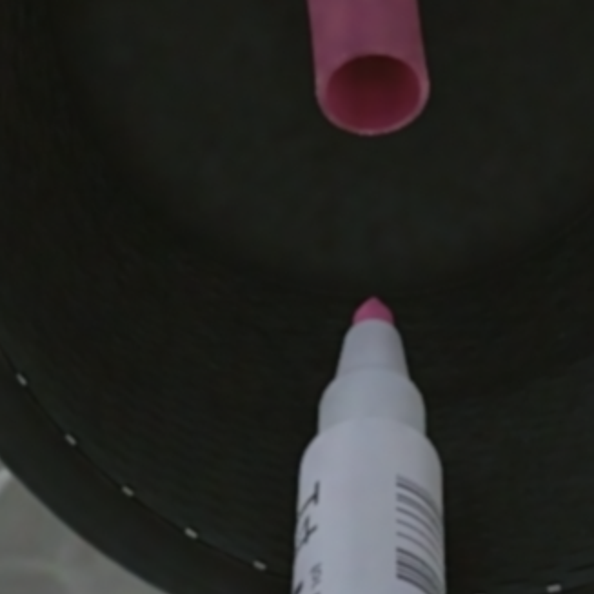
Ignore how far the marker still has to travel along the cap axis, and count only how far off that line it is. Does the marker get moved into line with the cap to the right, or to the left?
right

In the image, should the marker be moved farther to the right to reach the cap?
Yes

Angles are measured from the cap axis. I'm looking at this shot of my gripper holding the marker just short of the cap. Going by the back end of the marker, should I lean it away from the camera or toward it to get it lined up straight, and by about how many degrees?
Away from the camera, 11.3°

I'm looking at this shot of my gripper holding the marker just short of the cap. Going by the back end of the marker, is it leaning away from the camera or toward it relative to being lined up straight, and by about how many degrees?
Toward the camera, 11.3°

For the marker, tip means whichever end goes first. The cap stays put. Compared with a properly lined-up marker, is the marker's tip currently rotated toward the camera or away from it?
The tip is rotated 11.3° away from the camera.

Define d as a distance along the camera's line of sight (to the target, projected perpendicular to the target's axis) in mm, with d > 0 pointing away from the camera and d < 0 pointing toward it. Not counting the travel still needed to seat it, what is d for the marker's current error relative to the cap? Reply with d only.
1.4

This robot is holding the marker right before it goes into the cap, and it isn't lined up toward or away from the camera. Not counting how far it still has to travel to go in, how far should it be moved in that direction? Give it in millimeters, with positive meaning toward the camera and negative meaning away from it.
+1.4 mm

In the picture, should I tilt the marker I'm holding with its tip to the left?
Yes

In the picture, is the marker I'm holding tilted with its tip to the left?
No

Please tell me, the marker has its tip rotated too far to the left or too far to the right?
Too far to the right.
